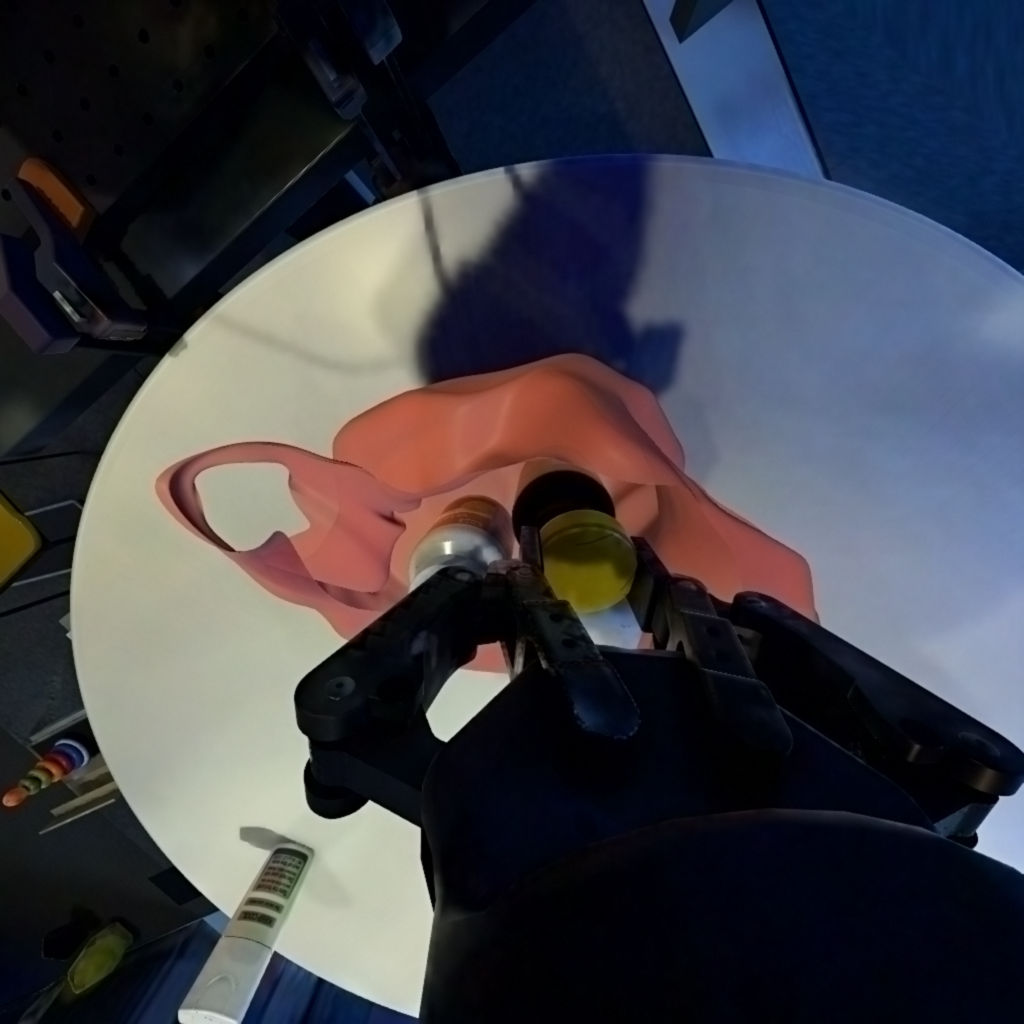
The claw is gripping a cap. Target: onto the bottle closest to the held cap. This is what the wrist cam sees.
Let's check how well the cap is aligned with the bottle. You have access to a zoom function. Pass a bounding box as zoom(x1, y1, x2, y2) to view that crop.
zoom(510, 460, 670, 620)
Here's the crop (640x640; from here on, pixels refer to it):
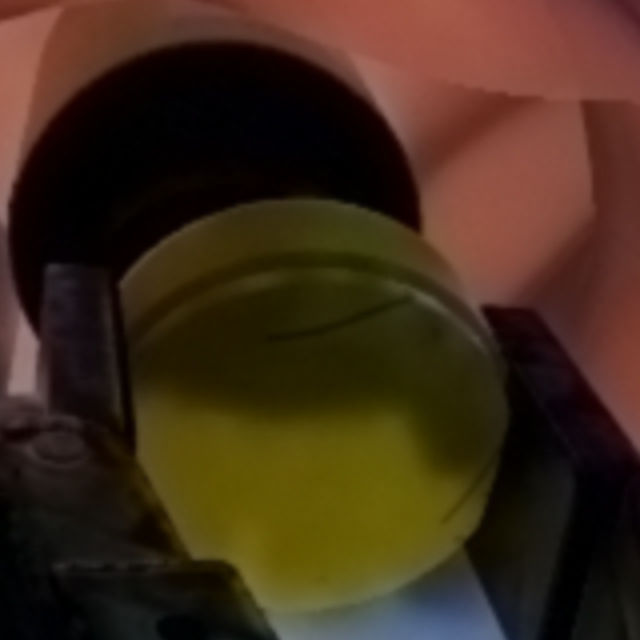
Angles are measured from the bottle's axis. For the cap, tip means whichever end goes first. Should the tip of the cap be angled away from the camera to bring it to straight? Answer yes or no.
yes
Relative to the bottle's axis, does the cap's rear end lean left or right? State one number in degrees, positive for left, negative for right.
0.1
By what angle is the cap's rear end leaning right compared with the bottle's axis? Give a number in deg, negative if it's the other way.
-0.1
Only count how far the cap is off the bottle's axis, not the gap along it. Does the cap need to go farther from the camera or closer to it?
Closer to the camera, by 3.7 mm.
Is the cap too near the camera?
No
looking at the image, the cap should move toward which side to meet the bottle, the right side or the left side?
the left side
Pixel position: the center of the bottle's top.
(225, 328)
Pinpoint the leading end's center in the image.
(284, 370)
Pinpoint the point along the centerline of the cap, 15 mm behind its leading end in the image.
(304, 461)
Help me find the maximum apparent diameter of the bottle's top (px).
305 px
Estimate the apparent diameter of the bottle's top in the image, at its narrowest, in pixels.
277 px
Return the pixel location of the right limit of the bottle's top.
(378, 300)
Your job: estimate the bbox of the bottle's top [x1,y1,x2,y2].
[76, 185, 377, 463]
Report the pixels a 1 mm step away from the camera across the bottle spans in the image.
8.8
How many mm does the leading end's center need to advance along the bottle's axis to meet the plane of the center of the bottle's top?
4.8 mm
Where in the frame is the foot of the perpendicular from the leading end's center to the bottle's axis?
(228, 346)
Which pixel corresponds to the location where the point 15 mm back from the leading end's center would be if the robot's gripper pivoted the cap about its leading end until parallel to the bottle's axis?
(299, 436)
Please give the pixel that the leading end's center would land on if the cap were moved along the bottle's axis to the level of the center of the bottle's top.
(280, 351)
